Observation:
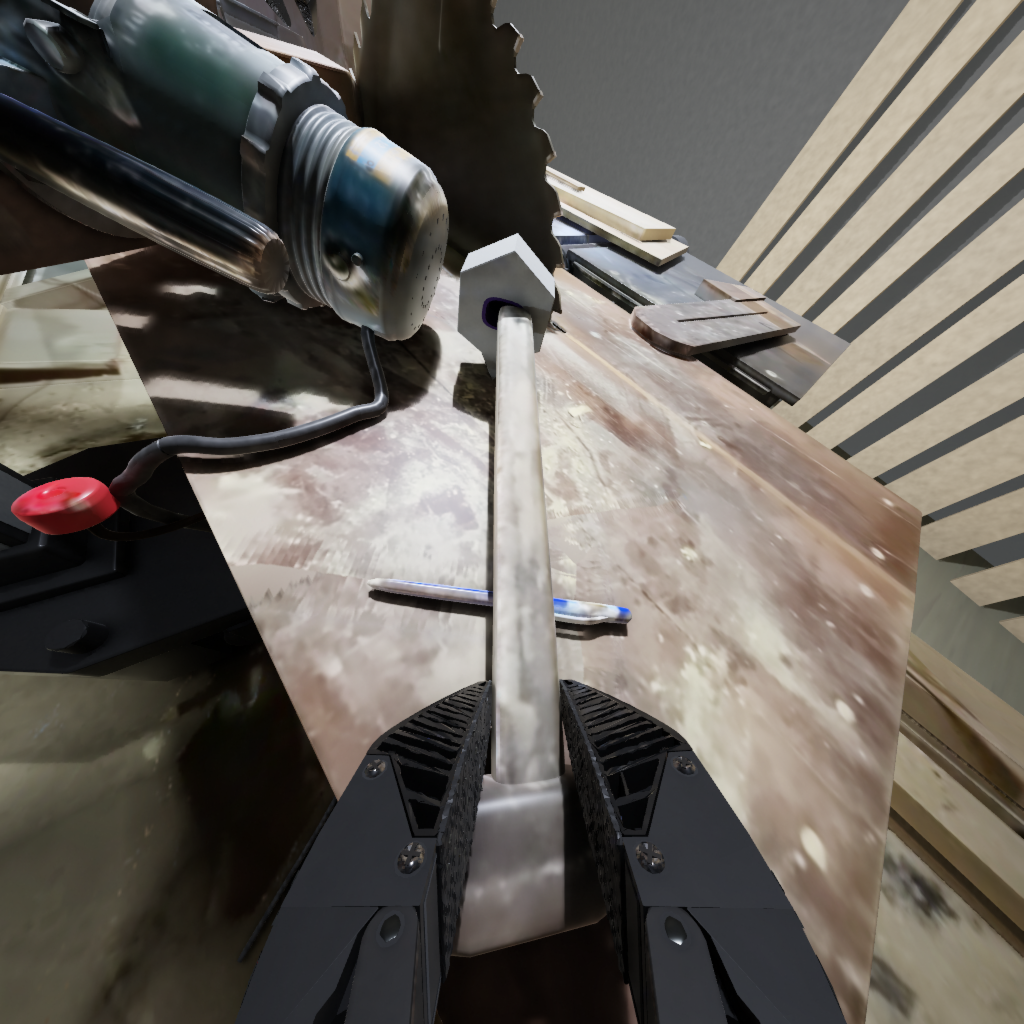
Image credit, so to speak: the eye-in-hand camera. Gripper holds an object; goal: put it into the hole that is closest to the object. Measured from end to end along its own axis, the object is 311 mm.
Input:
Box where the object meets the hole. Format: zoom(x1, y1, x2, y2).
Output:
zoom(450, 250, 610, 410)
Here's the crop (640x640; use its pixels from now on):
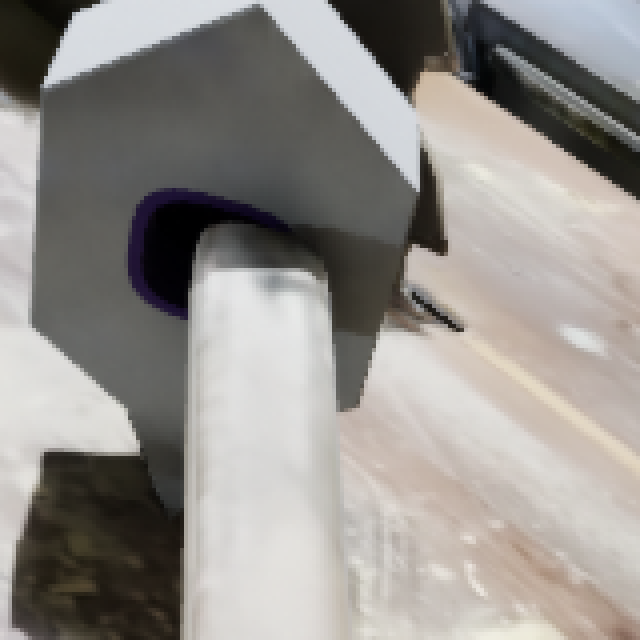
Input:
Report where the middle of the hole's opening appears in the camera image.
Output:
[214, 263]
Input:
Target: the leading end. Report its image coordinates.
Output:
[257, 269]
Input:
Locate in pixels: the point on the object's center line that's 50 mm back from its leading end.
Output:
[264, 440]
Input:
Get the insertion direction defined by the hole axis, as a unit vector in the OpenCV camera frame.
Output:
[0.07, -0.83, 0.56]
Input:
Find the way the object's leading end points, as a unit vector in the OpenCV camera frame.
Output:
[-0.02, -0.89, 0.45]
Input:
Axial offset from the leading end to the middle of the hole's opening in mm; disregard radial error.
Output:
2 mm
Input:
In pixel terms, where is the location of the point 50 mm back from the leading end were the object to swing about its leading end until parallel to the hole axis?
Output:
[240, 403]
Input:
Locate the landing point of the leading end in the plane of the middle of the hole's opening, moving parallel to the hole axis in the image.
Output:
[258, 263]
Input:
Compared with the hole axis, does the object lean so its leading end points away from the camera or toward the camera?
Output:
toward
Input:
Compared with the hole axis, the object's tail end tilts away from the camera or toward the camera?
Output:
away
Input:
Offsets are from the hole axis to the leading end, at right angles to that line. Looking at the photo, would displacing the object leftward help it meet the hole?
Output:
Yes
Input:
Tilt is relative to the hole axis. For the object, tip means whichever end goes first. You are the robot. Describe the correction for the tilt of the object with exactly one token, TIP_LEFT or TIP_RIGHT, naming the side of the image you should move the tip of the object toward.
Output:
TIP_RIGHT
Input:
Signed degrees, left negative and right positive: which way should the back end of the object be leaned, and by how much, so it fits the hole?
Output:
-6°
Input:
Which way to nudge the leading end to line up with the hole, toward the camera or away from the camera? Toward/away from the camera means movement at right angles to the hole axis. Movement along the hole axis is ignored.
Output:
away
